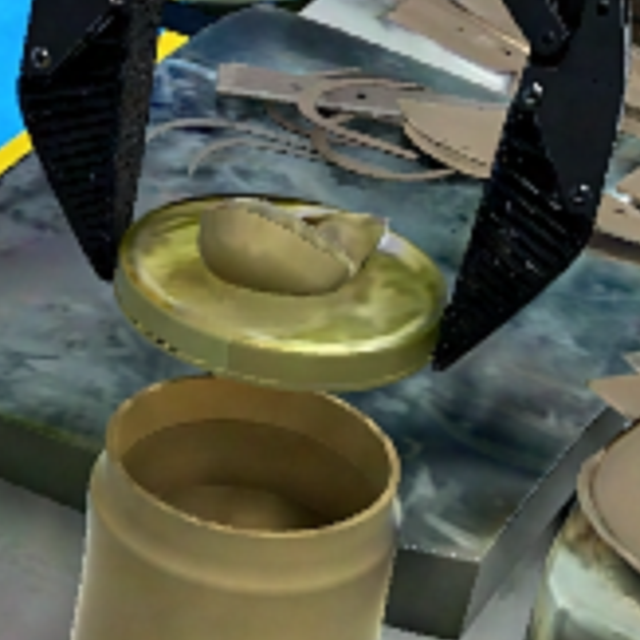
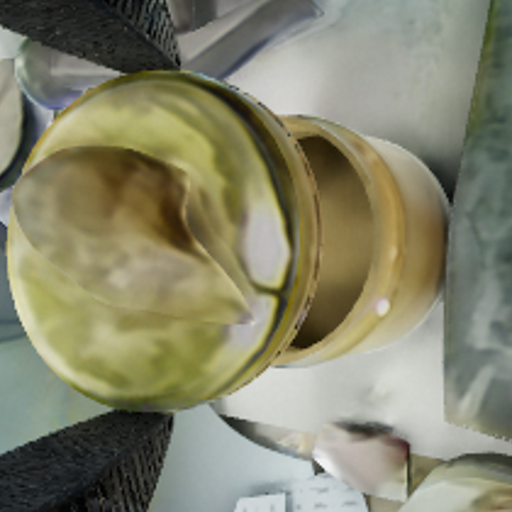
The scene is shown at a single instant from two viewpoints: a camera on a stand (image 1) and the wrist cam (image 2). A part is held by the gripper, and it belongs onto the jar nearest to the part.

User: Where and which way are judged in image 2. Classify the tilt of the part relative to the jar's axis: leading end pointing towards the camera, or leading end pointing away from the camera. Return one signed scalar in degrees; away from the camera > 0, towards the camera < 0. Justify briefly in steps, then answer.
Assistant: If it were straight, the part would be seen about 37° from end-on
It's seen about 36° from end-on
Its tail end leans 37 - 36 = 1° towards the camera, so its leading end points away from the camera
Final answer: +1
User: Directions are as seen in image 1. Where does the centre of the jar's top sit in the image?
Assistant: (253, 448)
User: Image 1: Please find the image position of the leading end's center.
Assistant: (279, 303)
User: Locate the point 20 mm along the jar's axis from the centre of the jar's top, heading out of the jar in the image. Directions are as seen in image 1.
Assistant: (263, 384)
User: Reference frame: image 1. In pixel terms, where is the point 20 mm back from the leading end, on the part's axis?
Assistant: (292, 231)
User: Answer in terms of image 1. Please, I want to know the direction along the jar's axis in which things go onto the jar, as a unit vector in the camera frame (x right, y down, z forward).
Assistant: [-0.12, 0.79, 0.60]
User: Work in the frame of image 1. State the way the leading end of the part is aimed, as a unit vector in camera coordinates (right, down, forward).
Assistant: [-0.14, 0.80, 0.59]
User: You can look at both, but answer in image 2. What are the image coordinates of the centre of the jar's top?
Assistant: (263, 238)
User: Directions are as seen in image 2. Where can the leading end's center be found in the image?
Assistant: (171, 238)
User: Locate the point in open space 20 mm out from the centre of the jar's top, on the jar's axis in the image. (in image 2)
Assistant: (226, 237)
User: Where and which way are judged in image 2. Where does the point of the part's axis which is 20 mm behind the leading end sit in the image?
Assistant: (115, 238)
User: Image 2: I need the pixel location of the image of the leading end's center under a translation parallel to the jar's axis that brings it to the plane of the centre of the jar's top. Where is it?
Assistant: (263, 241)
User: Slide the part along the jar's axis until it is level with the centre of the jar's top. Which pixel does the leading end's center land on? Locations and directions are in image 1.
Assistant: (256, 449)
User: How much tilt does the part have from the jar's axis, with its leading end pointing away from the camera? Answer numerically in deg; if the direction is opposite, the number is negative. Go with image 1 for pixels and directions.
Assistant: -1
